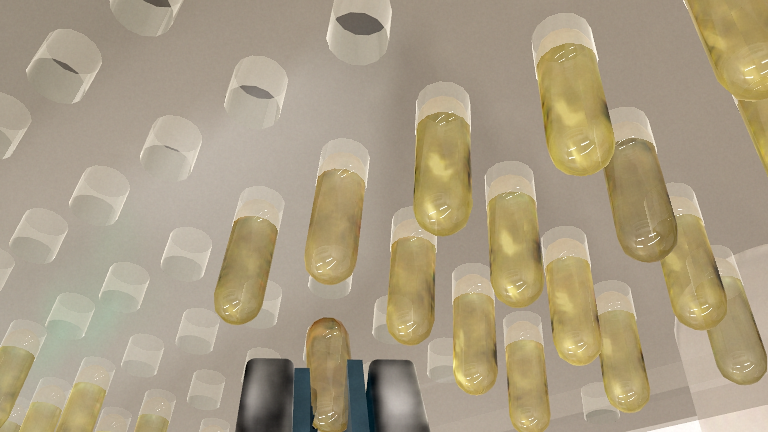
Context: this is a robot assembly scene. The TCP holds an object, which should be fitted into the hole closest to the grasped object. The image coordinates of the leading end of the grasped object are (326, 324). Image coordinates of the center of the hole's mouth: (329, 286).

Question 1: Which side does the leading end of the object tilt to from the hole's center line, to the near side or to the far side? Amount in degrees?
Far side, 18°
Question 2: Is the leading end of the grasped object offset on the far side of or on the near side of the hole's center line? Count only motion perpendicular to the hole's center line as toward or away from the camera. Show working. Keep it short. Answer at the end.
Leading end at (326, 324), hole at (329, 286)
Gap along the axis ≈ 5.2 mm
Pushed straight in, it lands at (330, 294)
Its miss has a component of 7.8 px to the far side
Scale that way ≈ 3.85 px/mm
Offset = 7.8 / 3.85 = 2.0 mm
=> Far side
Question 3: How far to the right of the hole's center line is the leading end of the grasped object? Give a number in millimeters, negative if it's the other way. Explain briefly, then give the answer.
Leading end at (326, 324), hole at (329, 286)
Gap along the axis ≈ 5.2 mm
Pushed straight in, it lands at (330, 294)
Its miss has a component of 2.3 px right
Scale that way ≈ 6.69 px/mm
Offset = 2.3 / 6.69 = 0.3 mm
=> 0.3
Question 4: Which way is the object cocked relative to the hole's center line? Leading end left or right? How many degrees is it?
Left, 7°
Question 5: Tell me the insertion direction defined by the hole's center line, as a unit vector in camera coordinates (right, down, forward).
[0.06, -0.75, 0.66]
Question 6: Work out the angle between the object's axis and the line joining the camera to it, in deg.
40°
